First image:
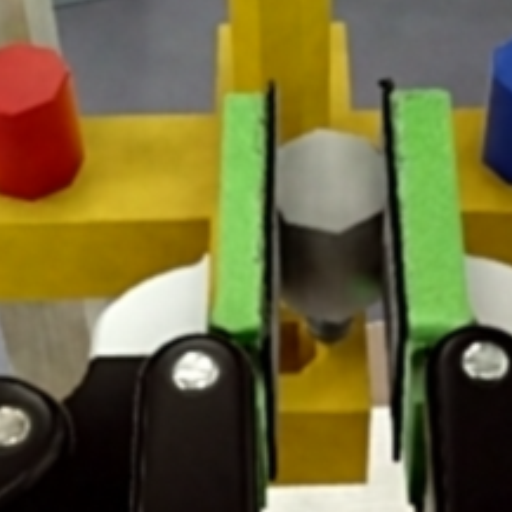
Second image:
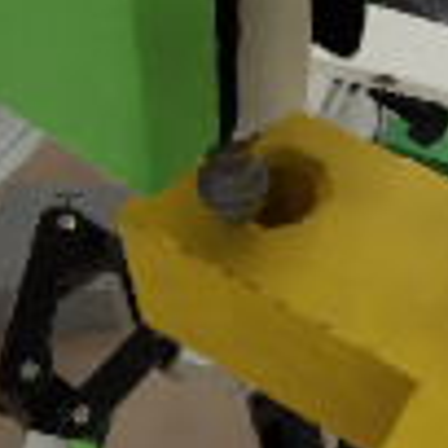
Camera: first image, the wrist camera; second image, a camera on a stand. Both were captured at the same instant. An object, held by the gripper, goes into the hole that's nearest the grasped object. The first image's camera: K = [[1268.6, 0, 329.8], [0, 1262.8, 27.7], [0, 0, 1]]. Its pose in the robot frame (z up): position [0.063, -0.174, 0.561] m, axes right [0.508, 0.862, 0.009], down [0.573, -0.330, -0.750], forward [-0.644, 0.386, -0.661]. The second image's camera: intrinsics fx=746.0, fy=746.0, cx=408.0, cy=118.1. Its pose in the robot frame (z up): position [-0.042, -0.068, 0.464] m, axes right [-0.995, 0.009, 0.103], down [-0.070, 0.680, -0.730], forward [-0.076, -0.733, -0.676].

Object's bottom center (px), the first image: [329, 336]
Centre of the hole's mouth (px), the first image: [286, 341]
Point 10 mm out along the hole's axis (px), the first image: [285, 300]
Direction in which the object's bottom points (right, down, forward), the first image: [0.00, 0.70, 0.71]
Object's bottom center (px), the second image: [237, 214]
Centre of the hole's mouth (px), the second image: [276, 186]
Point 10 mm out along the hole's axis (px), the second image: [274, 120]
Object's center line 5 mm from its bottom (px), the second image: [232, 180]
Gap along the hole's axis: 1 mm
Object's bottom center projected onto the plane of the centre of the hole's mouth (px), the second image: [238, 223]
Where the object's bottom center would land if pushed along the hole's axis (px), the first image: [329, 341]
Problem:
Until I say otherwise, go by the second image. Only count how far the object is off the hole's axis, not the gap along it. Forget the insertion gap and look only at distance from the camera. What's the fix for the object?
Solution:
Move it away from the camera.
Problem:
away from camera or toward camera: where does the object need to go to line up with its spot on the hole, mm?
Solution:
away from camera, 5 mm
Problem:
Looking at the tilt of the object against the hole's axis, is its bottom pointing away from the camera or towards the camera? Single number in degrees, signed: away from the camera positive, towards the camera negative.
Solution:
-3.1
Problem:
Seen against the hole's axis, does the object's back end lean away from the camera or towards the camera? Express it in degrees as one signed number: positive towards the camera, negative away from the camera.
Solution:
-3.1
